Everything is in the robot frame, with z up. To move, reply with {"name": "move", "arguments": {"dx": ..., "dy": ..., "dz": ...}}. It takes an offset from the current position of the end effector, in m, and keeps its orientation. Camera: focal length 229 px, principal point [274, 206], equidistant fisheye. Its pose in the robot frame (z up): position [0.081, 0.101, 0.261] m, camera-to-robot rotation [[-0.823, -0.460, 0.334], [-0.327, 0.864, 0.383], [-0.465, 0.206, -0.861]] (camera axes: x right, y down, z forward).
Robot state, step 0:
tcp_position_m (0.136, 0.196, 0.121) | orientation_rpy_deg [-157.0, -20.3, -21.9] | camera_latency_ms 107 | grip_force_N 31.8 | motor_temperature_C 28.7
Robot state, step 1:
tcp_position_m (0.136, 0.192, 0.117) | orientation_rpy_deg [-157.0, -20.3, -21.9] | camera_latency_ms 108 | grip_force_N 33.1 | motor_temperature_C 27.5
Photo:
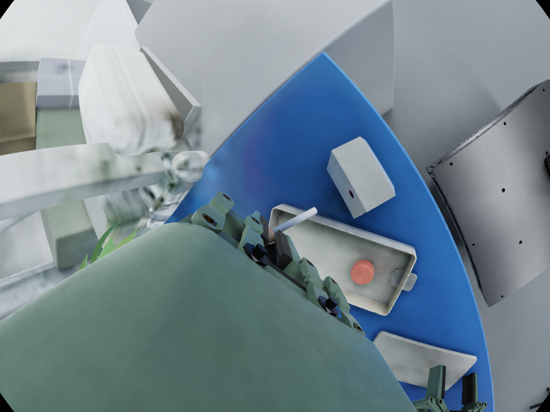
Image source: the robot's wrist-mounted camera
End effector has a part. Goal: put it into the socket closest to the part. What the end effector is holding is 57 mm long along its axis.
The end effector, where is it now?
(0.136, 0.192, 0.117)
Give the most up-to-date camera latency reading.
108 ms
